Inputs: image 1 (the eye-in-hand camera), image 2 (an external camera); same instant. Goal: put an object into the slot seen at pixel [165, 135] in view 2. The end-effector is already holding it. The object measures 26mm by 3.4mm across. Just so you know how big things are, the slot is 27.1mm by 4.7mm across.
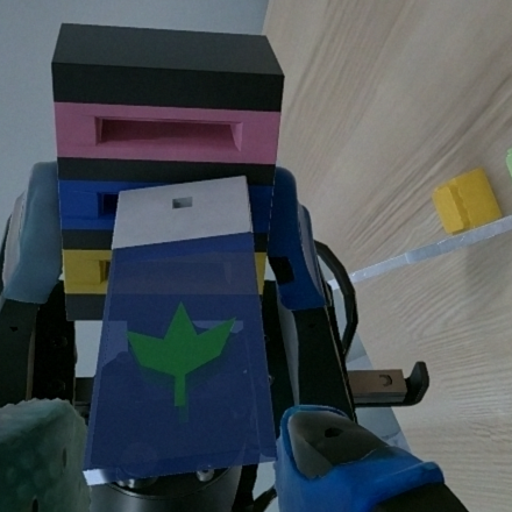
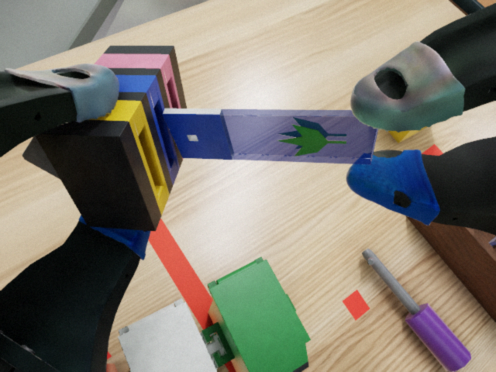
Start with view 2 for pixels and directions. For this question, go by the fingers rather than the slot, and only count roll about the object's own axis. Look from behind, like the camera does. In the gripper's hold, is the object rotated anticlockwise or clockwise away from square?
It's rotated anticlockwise by 6 degrees.
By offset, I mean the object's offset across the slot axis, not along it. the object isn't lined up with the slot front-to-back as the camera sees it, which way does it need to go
forward, toward the camera
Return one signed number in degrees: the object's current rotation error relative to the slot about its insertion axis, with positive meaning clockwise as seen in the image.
-11
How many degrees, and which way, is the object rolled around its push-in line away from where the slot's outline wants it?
11° counterclockwise.
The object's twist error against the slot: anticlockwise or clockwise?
The twist error is anticlockwise.
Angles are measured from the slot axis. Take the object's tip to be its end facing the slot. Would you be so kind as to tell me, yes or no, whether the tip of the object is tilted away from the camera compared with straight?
Yes
